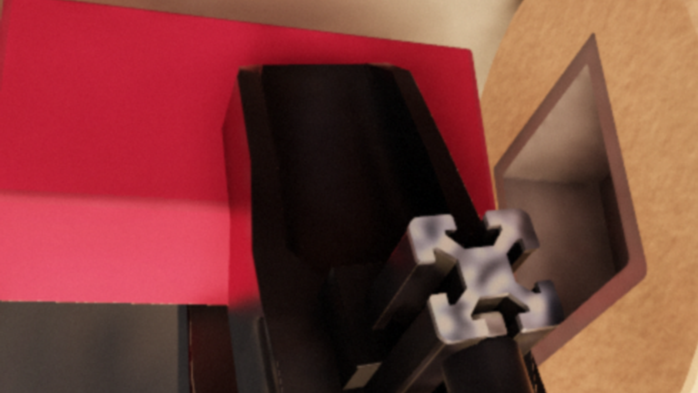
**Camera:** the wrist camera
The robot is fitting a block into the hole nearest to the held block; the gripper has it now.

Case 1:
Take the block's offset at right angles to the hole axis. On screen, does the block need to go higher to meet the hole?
No

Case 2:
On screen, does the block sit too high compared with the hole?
Yes

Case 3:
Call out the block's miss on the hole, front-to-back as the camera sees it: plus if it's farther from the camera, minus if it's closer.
+12 mm
